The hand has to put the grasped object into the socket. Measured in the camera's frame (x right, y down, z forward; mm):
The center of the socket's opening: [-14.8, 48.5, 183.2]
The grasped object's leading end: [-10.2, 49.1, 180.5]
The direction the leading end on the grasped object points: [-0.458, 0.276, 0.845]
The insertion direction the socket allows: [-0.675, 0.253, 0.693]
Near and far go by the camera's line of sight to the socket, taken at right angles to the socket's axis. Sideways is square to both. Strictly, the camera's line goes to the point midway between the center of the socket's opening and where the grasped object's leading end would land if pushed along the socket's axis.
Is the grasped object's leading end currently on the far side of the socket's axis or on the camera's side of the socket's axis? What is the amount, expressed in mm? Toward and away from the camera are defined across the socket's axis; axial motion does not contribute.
1.6 mm to the far side
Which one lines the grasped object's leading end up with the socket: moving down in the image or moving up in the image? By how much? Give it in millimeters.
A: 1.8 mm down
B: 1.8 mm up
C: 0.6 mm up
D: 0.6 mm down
B
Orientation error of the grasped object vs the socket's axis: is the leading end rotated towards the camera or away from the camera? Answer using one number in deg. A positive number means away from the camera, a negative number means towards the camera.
15
